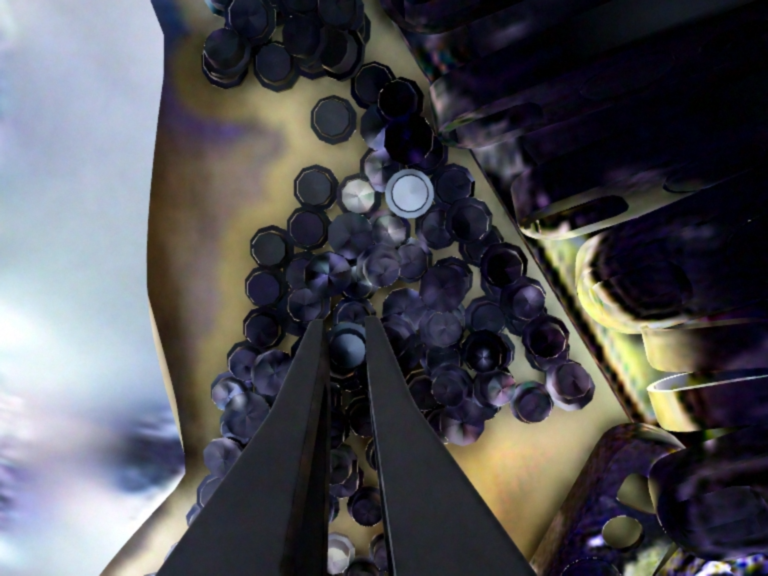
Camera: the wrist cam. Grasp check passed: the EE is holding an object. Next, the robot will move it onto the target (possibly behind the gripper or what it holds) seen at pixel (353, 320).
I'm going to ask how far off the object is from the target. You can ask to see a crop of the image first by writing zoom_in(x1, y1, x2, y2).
zoom_in(290, 290, 390, 390)
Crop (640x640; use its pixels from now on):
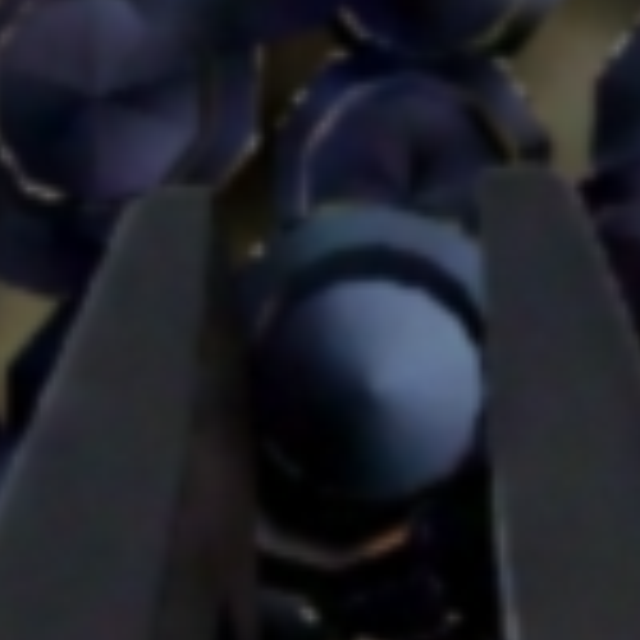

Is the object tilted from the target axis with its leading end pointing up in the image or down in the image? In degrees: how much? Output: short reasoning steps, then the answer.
Leading end at (372, 348)
10 mm back along its center line: (367, 432)
If it were straight, that would be at (350, 417)
The difference has a component of 15.2 px down in the image
At about 24.83 px/mm, that's 15.2 / 24.83 = 0.6 mm
Its rear end leans asin(0.6 / 10) = 3° that way, so its leading end points up in the image
Final answer: Up, 3°

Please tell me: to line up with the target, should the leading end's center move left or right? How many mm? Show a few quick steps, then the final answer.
Leading end at (372, 348), target at (406, 197)
Gap along the axis ≈ 7.8 mm
Pushed straight on, it lands at (386, 301)
Its miss has a component of 20.9 px left
Scale that way ≈ 22.6 px/mm
Offset = 20.9 / 22.6 = 0.9 mm
Final answer: Right, 0.9 mm

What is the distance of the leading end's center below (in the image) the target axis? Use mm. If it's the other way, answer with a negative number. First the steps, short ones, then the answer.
Leading end at (372, 348), target at (406, 197)
Gap along the axis ≈ 7.8 mm
Pushed straight on, it lands at (386, 301)
Its miss has a component of 103.6 px down in the image
Scale that way ≈ 22.05 px/mm
Offset = 103.6 / 22.05 = 4.7 mm
Final answer: 4.7
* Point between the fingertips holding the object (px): (361, 260)
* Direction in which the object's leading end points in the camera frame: [-0.05, -0.22, 0.97]
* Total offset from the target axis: 4.8 mm
